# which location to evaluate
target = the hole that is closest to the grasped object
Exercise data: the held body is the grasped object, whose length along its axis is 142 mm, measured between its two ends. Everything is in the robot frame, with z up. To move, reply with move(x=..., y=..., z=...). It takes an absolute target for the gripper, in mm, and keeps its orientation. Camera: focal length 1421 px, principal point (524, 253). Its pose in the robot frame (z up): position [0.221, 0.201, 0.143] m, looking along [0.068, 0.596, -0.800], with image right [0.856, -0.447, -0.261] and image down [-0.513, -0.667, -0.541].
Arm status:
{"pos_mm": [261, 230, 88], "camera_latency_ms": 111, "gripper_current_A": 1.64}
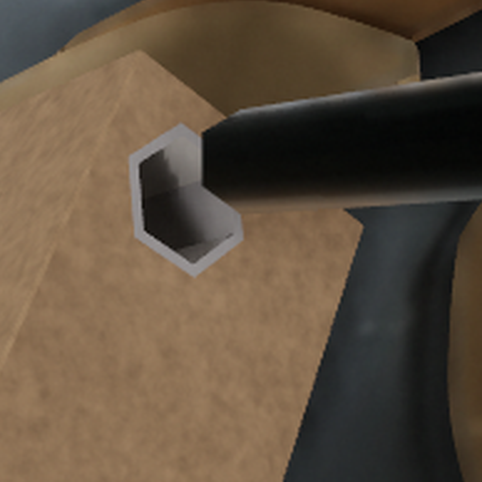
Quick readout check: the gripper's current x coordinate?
261
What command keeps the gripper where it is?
move(x=261, y=230, z=88)
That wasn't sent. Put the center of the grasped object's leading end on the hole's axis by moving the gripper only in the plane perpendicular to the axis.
move(x=264, y=231, z=84)
